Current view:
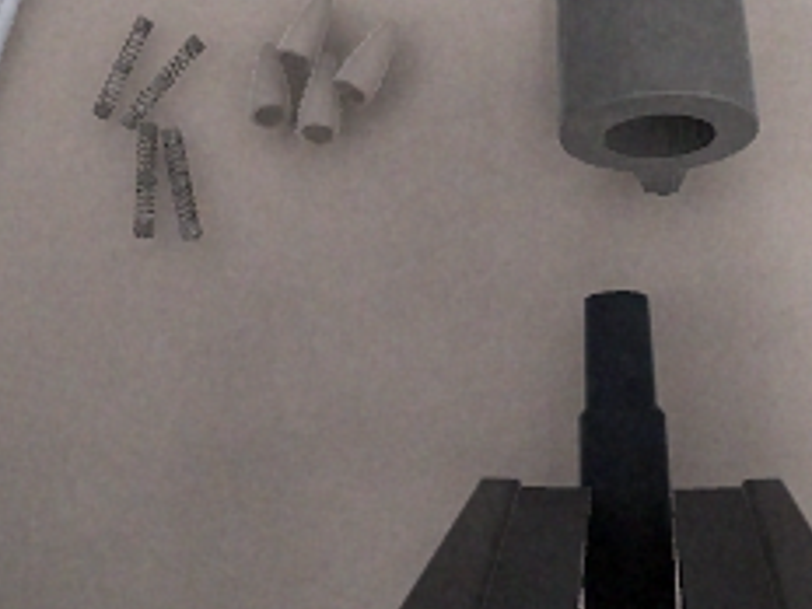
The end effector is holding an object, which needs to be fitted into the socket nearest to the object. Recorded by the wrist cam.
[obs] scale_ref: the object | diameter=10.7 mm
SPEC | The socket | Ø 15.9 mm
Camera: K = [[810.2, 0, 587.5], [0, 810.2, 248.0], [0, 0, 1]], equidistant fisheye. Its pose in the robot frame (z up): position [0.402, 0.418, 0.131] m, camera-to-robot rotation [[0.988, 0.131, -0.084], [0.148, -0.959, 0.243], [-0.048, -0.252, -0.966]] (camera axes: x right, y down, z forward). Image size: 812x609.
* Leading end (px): (616, 299)
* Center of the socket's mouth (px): (659, 137)
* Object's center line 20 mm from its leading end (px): (623, 466)
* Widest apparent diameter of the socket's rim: 115 px
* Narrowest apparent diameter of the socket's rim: 44 px
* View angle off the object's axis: 75°
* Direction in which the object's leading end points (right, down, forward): [-0.04, -0.95, 0.32]
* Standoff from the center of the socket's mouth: 24 mm
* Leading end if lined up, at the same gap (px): (670, 310)
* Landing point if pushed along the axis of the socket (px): (607, 112)

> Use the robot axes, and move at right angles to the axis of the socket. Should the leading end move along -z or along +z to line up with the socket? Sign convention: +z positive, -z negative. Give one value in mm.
-9

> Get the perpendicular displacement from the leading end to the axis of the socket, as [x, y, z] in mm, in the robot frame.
[6.9, 1.3, -9.2]

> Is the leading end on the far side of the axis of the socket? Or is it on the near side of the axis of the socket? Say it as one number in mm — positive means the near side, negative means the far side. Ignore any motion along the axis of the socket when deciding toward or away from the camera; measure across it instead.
9

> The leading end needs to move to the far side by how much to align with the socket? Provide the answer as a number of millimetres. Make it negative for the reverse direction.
9

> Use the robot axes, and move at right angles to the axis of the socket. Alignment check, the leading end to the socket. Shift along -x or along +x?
+x

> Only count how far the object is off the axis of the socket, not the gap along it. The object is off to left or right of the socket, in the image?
Left

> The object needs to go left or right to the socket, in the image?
Right
